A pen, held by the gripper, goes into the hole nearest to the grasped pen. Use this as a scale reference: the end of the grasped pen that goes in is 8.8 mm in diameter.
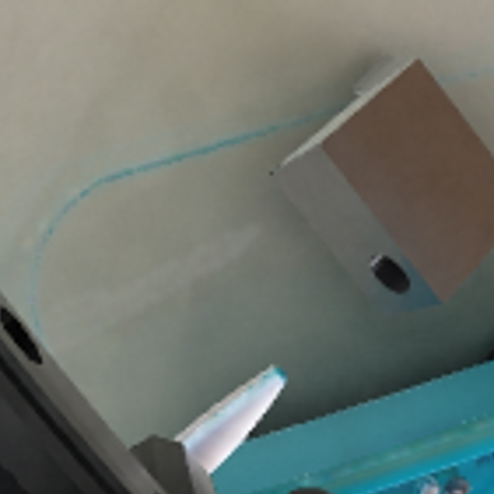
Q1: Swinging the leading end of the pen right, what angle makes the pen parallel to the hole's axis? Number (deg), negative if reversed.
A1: 0
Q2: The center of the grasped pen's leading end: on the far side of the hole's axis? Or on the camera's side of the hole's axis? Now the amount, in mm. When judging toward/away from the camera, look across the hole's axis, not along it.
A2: 3 mm to the far side
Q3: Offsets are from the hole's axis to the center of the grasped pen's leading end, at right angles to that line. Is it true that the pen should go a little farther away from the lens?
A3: No
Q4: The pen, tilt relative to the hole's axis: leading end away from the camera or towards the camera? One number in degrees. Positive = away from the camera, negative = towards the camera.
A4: -2
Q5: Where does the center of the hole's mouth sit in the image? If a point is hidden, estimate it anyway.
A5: (389, 274)
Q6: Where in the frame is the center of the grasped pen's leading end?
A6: (281, 371)
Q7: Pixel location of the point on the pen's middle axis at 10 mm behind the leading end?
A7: (244, 407)
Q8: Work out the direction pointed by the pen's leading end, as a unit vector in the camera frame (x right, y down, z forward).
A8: [0.68, -0.54, 0.50]
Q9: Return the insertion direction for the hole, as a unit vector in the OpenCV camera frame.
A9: [0.67, -0.53, 0.52]
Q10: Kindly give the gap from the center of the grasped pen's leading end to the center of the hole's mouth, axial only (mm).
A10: 30
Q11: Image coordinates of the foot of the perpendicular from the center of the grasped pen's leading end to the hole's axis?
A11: (291, 373)
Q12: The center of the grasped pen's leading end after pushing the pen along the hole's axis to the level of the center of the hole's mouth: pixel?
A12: (378, 274)
